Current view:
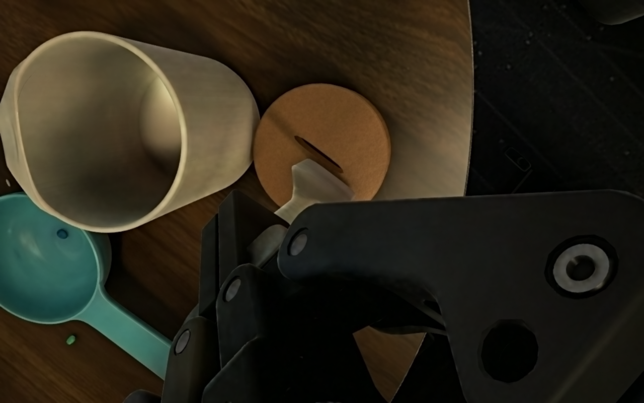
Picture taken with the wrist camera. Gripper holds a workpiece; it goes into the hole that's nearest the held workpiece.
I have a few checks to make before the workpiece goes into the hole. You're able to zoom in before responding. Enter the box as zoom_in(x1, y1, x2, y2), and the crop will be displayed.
zoom_in(240, 110, 390, 260)
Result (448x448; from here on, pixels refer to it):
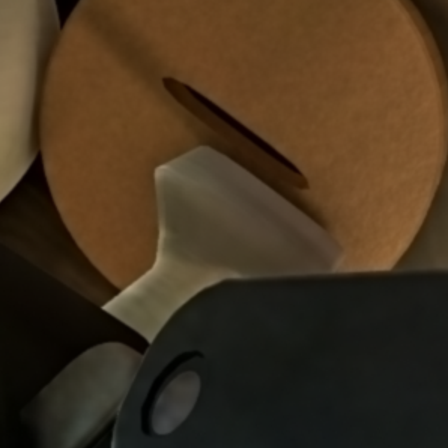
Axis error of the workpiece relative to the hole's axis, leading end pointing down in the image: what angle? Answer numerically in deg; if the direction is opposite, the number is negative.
-1
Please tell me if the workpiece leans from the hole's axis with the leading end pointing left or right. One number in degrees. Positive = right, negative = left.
1
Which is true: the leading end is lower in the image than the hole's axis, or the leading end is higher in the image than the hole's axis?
Lower
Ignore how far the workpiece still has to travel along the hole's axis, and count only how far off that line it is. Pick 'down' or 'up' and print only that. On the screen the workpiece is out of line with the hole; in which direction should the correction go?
up
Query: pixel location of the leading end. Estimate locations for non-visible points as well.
(273, 200)
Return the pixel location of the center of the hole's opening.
(235, 133)
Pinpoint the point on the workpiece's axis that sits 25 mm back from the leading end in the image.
(244, 225)
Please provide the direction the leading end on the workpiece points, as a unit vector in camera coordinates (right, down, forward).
[0.19, -0.21, 0.96]
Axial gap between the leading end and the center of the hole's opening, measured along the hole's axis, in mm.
Can't tell exactly from nearly end-on: roughly 0 to 24 mm. A side view would help.
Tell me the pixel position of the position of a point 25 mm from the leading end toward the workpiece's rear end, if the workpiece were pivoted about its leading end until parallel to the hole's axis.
(246, 223)
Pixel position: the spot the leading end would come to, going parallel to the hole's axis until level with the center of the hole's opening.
(278, 196)
